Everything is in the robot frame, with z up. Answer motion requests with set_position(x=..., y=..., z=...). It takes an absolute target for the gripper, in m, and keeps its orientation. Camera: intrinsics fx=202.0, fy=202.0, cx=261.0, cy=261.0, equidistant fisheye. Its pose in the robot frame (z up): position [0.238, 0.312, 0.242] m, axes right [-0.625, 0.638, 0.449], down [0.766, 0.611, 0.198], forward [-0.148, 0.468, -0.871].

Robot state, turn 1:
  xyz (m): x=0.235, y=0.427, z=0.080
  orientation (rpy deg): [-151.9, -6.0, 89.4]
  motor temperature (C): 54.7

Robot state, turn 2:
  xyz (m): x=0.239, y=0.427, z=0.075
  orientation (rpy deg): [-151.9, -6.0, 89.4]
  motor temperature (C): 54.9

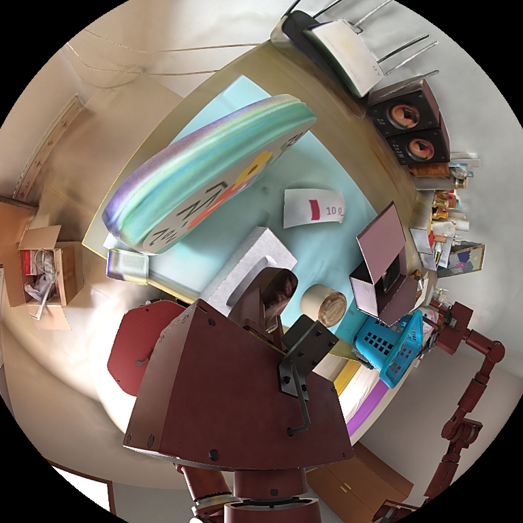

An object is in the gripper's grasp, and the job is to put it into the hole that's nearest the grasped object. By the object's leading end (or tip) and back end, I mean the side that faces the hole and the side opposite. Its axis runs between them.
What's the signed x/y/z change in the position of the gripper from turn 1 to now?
x=0.004, y=0.000, z=-0.005
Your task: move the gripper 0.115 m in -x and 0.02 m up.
set_position(x=0.124, y=0.427, z=0.095)
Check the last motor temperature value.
54.9 C
